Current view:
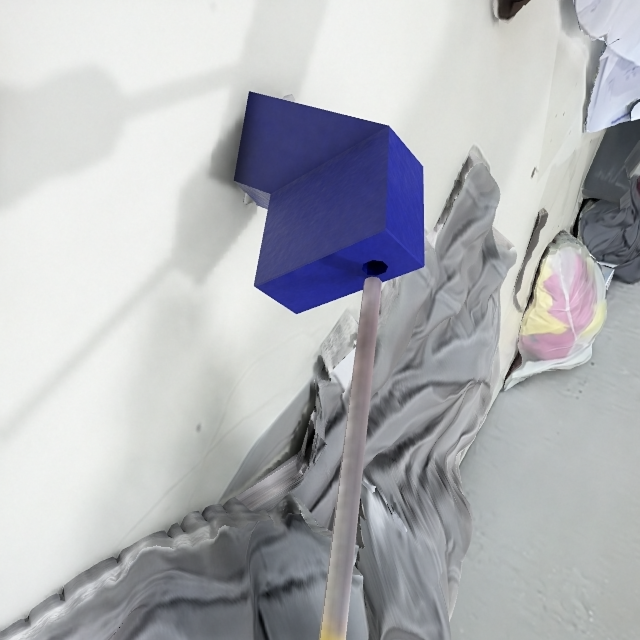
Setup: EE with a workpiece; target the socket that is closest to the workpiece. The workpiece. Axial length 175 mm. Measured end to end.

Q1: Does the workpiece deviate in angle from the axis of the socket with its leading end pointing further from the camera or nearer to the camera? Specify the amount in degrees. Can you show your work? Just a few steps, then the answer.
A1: Leading end at [372, 282]
50 mm back along its center line: [348, 469]
If it were straight, that would be at [363, 476]
The difference has a component of 4.9 px nearer to the camera
At about 1.23 px/mm, that's 4.9 / 1.23 = 4.0 mm
Its tail end leans asin(4.0 / 50) = 5° that way, so its leading end points further from the camera
Answer: 5° further

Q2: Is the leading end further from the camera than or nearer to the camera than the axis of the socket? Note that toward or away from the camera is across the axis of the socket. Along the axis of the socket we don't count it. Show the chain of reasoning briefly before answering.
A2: Leading end at [372, 282], socket at [374, 268]
Gap along the axis ≈ 3.0 mm
Pushed straight in, it lands at [373, 273]
Its miss has a component of 5.1 px further from the camera
Scale that way ≈ 2.26 px/mm
Offset = 5.1 / 2.26 = 2.3 mm
Answer: further

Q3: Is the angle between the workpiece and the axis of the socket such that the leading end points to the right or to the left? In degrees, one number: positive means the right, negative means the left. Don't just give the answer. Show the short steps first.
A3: Leading end at [372, 282]
50 mm back along its center line: [348, 469]
If it were straight, that would be at [363, 476]
The difference has a component of 15.7 px to the left
At about 4.79 px/mm, that's 15.7 / 4.79 = 3.3 mm
Its tail end leans asin(3.3 / 50) = 4° that way, so its leading end points to the right
Answer: 4
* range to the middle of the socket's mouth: 13.7 cm
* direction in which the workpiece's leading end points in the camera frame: [0.16, -0.81, 0.56]
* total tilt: 6°
